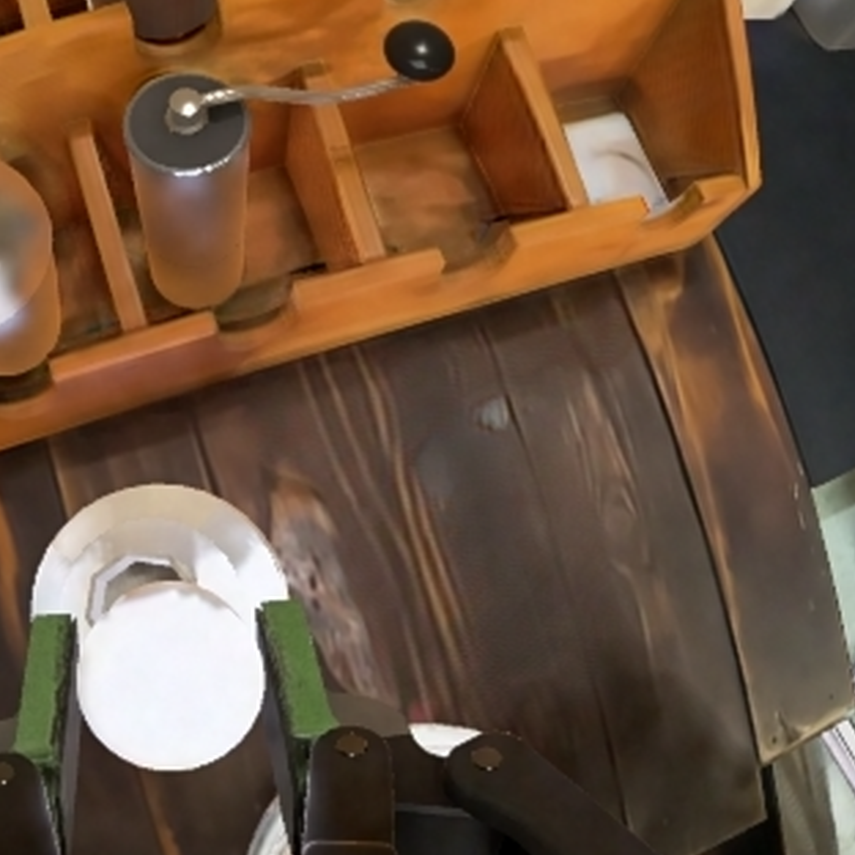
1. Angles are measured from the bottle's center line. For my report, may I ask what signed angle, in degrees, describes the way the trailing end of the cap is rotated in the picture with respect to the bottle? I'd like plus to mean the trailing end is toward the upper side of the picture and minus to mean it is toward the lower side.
-7°
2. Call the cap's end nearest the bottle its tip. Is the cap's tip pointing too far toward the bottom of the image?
No
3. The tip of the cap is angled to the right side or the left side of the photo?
It is angled to the left side.
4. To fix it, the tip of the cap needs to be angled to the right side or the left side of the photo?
It needs to be angled to the right side.
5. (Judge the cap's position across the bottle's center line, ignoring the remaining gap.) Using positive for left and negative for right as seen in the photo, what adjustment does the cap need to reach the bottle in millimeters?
+9 mm
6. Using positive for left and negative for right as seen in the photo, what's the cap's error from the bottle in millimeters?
-9 mm
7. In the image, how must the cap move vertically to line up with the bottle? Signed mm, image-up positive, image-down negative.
+12 mm
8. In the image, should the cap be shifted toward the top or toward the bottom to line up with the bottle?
Toward the top
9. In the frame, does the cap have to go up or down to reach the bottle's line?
It has to go up in the frame.
